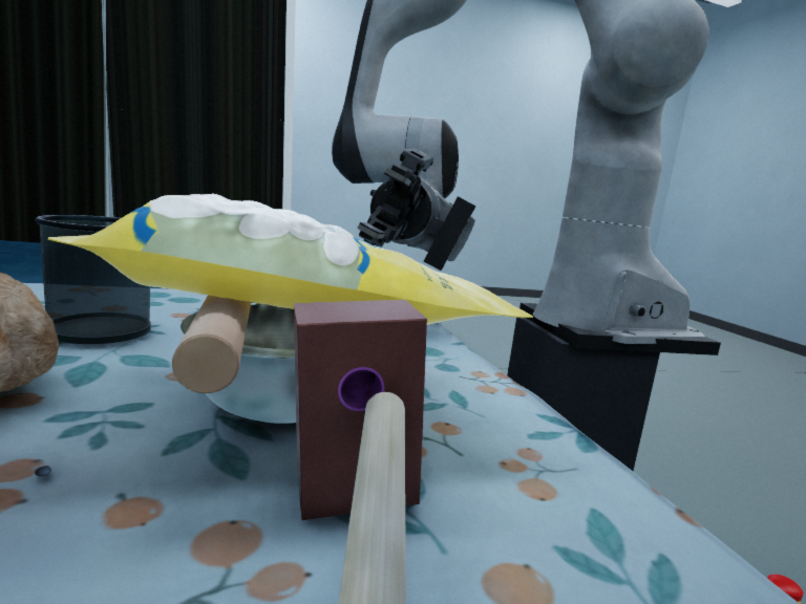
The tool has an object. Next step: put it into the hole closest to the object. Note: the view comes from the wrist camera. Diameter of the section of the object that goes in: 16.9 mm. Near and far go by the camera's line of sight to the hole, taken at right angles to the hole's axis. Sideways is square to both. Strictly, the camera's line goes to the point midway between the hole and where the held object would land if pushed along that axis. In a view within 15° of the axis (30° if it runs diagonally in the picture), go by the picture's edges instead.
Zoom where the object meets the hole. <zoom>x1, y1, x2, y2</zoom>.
<zoom>320, 300, 510, 490</zoom>
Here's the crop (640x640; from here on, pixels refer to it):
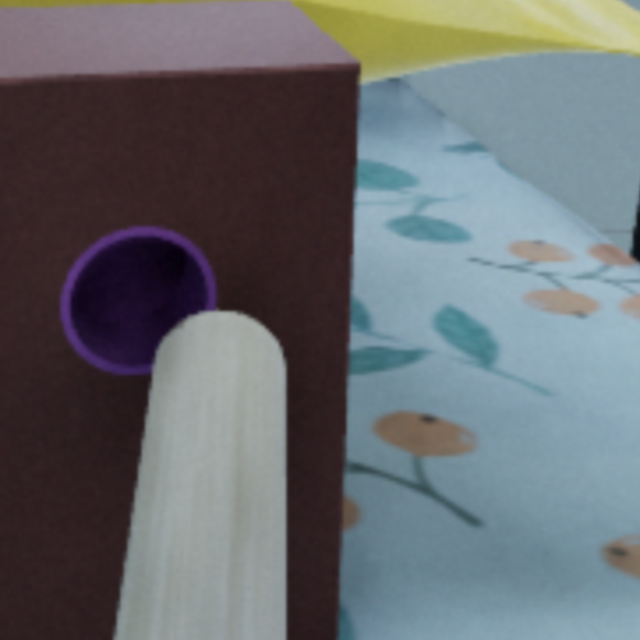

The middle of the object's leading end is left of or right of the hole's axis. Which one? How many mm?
right, 5.9 mm

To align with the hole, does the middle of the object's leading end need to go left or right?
left

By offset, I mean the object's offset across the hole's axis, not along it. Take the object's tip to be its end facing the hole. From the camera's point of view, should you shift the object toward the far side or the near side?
The near side

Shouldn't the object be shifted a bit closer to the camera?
Yes

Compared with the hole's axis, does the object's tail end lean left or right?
left

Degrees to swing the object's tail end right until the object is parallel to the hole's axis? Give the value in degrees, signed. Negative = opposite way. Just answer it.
14.5
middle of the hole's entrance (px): [139, 301]
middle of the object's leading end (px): [219, 367]
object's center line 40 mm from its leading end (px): [207, 554]
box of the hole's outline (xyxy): [70, 236, 207, 366]
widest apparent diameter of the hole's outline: 140 px
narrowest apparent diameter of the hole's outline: 126 px
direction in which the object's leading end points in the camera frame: [0.00, -0.29, 0.96]
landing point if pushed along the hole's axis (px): [198, 324]
